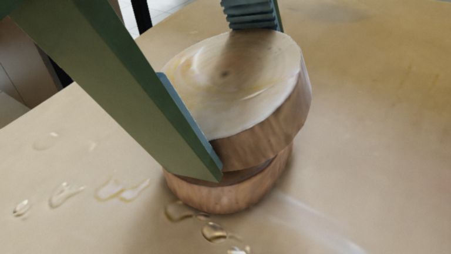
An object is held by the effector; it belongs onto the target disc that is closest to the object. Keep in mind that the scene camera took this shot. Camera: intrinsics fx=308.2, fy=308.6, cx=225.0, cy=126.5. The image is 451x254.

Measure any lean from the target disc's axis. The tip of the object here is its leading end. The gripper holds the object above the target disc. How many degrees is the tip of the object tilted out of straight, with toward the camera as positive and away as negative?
-3°
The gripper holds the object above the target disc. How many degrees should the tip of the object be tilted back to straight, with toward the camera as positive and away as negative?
+3°
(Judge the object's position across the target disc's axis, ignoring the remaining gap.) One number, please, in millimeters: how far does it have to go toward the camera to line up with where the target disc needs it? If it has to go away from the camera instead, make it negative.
+3 mm
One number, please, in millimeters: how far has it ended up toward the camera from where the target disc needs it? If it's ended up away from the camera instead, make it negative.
-3 mm
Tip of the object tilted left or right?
Right
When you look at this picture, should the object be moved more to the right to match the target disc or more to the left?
left
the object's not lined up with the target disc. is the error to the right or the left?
to the right
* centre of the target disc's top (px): x=229, y=129
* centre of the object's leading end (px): x=232, y=107
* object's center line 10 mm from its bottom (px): x=225, y=91
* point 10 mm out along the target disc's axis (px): x=227, y=113
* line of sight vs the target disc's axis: 49°
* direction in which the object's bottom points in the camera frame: [0.32, 0.67, 0.67]
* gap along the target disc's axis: 1.1 cm
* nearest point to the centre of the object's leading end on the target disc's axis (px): x=227, y=111
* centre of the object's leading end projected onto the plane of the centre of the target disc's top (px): x=233, y=125
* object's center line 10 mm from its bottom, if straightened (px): x=231, y=89
